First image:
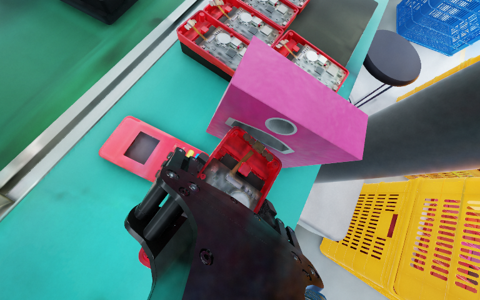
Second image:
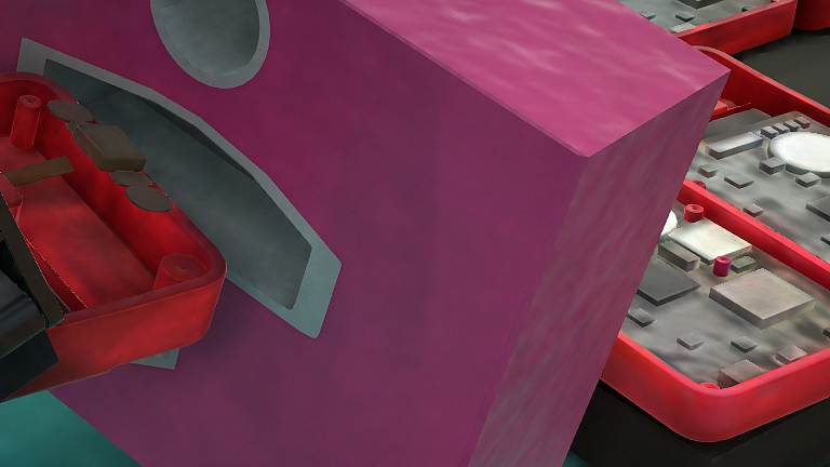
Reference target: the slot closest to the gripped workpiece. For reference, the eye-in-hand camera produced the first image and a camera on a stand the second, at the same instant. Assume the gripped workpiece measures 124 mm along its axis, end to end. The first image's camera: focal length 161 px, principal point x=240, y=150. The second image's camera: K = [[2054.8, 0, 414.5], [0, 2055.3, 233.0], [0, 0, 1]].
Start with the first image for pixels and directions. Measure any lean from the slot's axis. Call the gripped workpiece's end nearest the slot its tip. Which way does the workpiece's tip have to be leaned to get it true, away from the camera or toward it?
Toward
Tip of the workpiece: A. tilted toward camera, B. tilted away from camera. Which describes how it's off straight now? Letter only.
B
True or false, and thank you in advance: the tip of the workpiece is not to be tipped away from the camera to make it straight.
True
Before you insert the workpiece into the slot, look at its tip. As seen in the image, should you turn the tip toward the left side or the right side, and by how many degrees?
The left side, 11 degrees
